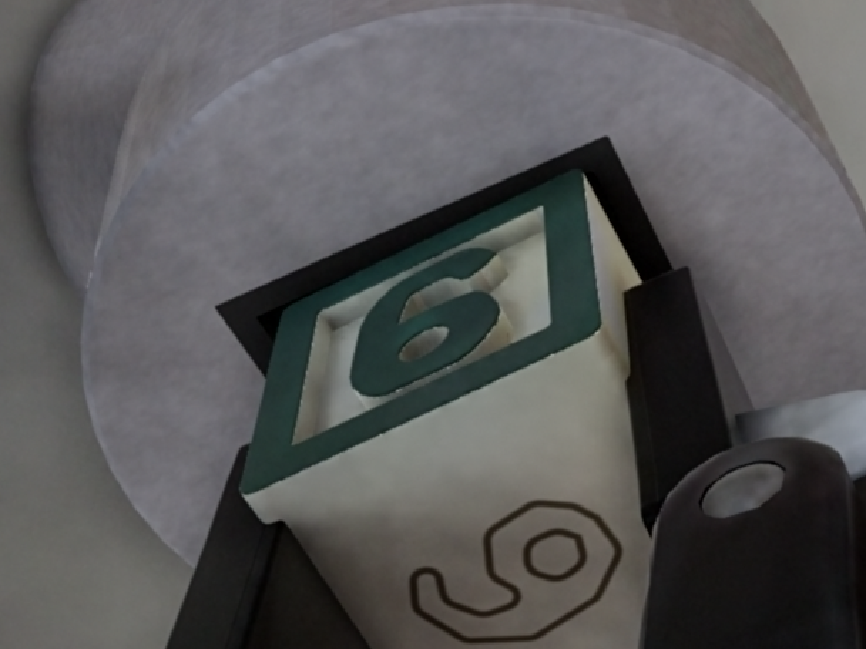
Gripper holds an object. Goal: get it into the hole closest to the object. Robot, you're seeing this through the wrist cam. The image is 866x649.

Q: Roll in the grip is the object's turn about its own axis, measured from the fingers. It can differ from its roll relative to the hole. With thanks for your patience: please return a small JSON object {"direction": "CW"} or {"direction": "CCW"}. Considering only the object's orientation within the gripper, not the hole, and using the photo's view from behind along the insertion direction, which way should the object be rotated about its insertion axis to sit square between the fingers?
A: {"direction": "CW"}

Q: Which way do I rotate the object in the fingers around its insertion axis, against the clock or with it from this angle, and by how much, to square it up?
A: With the clock, 2°

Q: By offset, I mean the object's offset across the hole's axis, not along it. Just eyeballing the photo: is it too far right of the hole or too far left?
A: It's too far right.

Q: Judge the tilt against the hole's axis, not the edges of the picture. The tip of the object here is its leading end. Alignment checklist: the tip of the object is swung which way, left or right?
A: right

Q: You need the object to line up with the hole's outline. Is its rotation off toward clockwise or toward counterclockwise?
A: It's off toward counterclockwise.

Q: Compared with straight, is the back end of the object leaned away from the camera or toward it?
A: Toward the camera

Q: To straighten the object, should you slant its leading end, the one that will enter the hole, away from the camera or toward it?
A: toward

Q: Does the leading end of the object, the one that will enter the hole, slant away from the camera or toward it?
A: away

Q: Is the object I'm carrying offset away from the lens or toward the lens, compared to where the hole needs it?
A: It's offset toward the lens.
